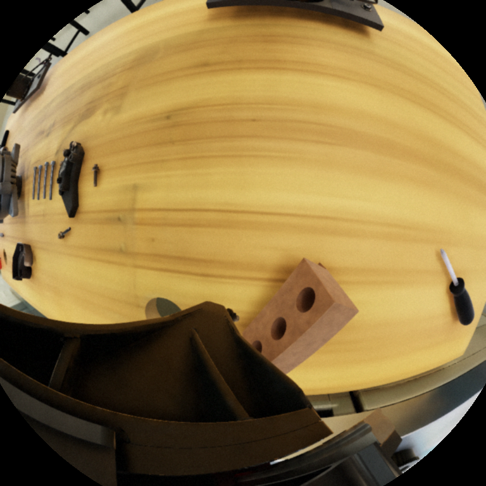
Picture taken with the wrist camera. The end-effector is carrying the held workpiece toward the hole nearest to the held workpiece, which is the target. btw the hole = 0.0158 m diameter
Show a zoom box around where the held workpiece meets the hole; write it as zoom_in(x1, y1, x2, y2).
zoom_in(210, 290, 310, 390)
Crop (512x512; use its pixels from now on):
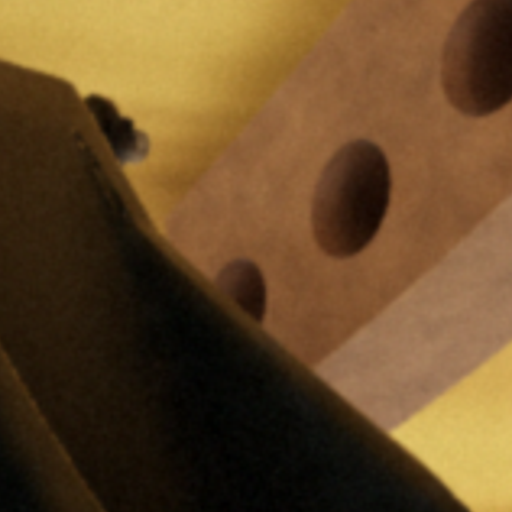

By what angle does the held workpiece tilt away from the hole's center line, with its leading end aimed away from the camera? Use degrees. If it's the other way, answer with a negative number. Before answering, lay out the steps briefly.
If it were straight, the held workpiece would be seen about 65° from end-on
It's seen about 57° from end-on
Its rear end leans 65 - 57 = 8° closer to the camera, so its leading end points farther from the camera
Answer: 8

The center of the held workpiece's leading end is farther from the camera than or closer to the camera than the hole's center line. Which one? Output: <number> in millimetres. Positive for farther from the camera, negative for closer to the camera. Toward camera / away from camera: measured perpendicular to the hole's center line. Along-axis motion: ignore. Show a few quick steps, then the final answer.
Leading end at (142, 147), hole at (349, 198)
Gap along the axis ≈ 27.3 mm
Pushed straight in, it lands at (324, 195)
Its miss has a component of 24.8 px farther from the camera
Scale that way ≈ 4.56 px/mm
Offset = 24.8 / 4.56 = 5.4 mm
Answer: 5.4
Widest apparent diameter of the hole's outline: 123 px
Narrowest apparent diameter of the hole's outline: 75 px
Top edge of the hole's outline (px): (365, 139)
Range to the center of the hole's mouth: 13.0 cm
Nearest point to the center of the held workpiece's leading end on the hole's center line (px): (162, 149)
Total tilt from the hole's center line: 9°
